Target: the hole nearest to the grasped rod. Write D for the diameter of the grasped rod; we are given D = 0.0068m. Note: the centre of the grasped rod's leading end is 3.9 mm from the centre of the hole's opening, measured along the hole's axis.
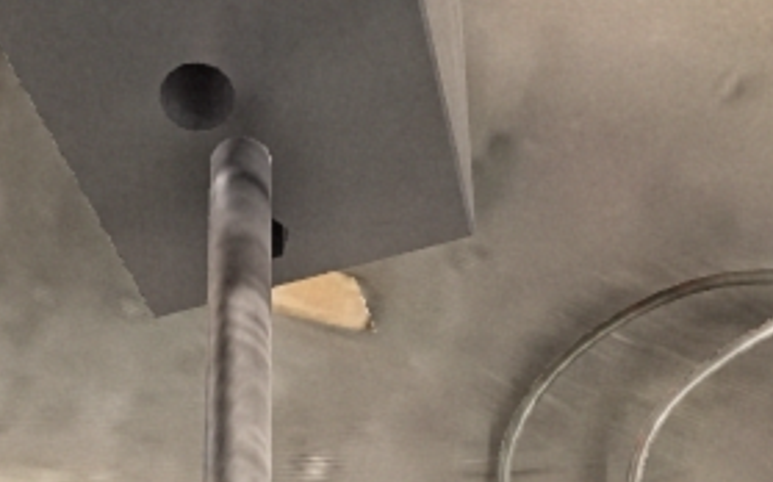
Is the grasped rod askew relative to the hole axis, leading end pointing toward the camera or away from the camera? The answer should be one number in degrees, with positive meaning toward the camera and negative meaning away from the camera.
-1.5
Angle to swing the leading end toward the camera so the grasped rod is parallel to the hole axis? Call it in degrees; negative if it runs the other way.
1.5
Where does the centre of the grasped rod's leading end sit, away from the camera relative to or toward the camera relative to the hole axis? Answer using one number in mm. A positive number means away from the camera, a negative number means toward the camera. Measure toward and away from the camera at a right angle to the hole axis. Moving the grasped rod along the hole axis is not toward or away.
5
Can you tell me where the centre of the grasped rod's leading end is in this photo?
(241, 163)
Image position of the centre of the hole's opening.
(197, 97)
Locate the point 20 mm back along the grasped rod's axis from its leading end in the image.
(239, 305)
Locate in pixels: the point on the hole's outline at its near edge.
(197, 62)
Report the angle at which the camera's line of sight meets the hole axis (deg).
40.1
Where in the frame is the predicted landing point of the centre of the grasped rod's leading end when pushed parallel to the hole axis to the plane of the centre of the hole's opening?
(241, 136)
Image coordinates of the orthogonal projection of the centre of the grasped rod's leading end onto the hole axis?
(196, 125)
